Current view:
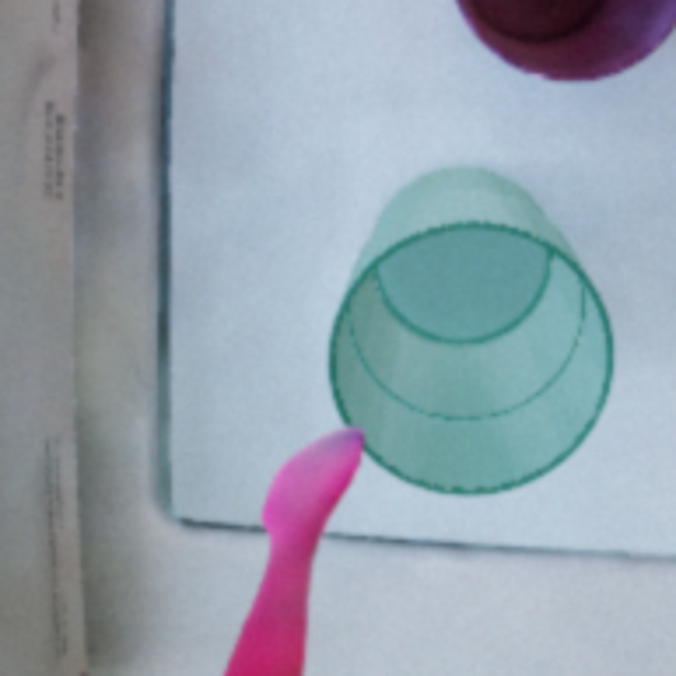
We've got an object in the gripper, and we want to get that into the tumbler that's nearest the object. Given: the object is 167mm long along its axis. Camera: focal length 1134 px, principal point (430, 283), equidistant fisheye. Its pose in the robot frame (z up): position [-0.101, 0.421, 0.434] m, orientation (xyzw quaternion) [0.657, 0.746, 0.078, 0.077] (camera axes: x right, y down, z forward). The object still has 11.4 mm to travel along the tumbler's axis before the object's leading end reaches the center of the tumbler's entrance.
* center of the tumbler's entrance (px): (471, 363)
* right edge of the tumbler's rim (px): (605, 380)
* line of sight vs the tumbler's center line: 17°
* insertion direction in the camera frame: [0.01, -0.22, 0.98]
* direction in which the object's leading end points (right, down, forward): [0.00, -0.21, 0.98]
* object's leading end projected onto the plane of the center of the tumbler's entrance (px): (327, 425)
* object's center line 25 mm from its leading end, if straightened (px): (312, 476)

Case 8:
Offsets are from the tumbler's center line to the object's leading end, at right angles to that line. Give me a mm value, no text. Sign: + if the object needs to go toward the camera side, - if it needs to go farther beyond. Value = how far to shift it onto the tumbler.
23.0

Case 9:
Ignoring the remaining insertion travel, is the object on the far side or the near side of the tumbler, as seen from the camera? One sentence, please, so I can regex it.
It is on the far side.

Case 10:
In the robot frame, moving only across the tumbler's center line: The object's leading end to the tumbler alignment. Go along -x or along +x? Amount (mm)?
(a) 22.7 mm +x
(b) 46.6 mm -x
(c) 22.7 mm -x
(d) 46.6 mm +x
c

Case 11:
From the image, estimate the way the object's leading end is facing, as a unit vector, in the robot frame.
[0.01, -0.01, -1.00]

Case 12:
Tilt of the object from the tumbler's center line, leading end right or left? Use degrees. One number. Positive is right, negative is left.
0

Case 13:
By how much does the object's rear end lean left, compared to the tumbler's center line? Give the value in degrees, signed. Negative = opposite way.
0

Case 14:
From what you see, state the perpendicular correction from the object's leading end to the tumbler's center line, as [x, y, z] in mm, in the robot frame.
[-22.7, 36.6, 0.0]

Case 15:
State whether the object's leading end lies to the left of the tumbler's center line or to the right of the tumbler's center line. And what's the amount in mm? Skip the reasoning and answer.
36.5 mm left

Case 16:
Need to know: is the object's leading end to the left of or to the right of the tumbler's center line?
left
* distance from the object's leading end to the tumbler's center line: 43.1 mm
